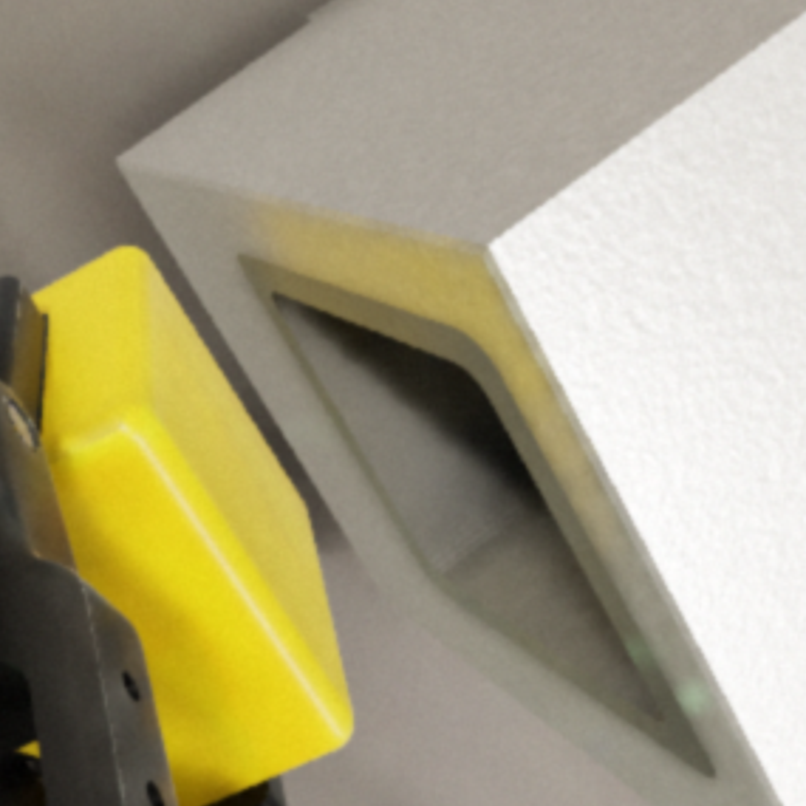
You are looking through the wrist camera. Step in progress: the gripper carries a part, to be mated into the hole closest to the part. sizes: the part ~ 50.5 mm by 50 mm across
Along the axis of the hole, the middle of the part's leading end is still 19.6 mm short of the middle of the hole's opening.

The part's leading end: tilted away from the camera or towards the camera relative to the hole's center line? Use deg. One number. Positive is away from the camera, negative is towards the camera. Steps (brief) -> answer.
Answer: If it were straight, the part would be seen about 81° from end-on
It's seen about 100° from end-on
Its back end leans 100 - 81 = 19° away from the camera, so its leading end points towards the camera
=> -19
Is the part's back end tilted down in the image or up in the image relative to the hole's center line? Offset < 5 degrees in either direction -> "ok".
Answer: Up
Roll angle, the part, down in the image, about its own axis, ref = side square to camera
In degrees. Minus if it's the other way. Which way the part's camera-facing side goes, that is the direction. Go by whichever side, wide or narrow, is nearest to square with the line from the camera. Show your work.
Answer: Across its leading end, its midline runs from (141, 309) to (335, 610)
Square to the camera, that would run from (152, 290) to (337, 651)
So it's rolled about 29° down in the image
=> 29
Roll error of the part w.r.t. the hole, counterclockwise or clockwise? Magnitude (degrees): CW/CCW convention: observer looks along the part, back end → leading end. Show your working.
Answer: Across its leading end, its midline runs from (141, 309) to (335, 610)
Matched to the hole, that would run from (141, 306) to (336, 614)
So it's rolled about 2° clockwise
=> Clockwise, 2 degrees
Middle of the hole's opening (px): (449, 488)
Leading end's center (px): (243, 467)
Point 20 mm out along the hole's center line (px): (321, 585)
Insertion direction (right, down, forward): [0.81, -0.58, 0.10]
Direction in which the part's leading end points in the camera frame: [0.85, -0.46, -0.26]
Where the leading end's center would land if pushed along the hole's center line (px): (370, 373)
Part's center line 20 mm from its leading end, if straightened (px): (110, 565)
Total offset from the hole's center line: 17.4 mm
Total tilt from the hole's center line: 22 degrees
